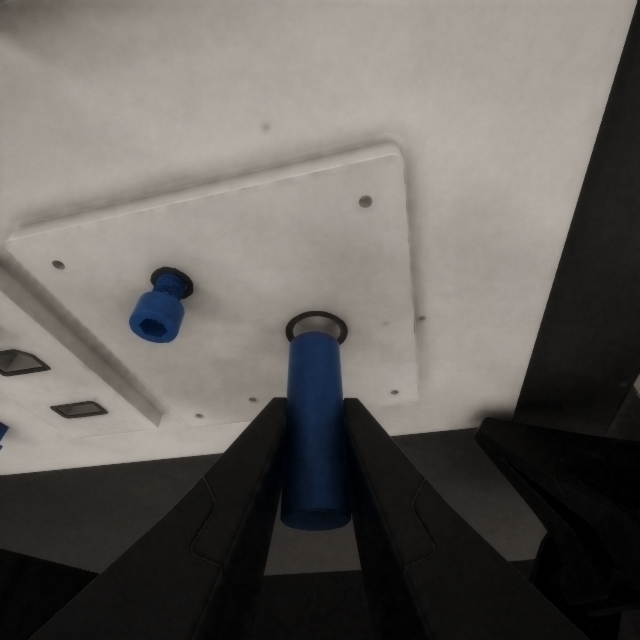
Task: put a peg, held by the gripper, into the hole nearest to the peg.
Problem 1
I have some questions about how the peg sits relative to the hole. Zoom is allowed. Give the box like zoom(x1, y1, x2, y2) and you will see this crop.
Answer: zoom(160, 230, 520, 590)
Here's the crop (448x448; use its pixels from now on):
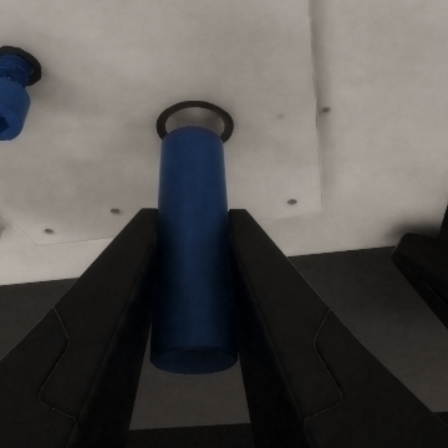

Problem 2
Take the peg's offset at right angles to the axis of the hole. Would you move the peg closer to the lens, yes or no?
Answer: No

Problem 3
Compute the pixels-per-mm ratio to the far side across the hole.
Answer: 2.4

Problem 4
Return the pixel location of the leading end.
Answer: [192, 145]

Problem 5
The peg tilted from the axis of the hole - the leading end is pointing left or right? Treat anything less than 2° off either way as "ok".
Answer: ok

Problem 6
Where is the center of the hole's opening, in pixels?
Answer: [194, 127]

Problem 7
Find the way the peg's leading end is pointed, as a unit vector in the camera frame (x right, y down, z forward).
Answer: [-0.01, -0.72, 0.69]

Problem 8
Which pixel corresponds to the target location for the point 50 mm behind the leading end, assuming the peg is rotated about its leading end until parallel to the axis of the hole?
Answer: [188, 359]

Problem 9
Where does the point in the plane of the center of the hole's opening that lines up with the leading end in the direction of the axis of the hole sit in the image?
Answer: [192, 114]
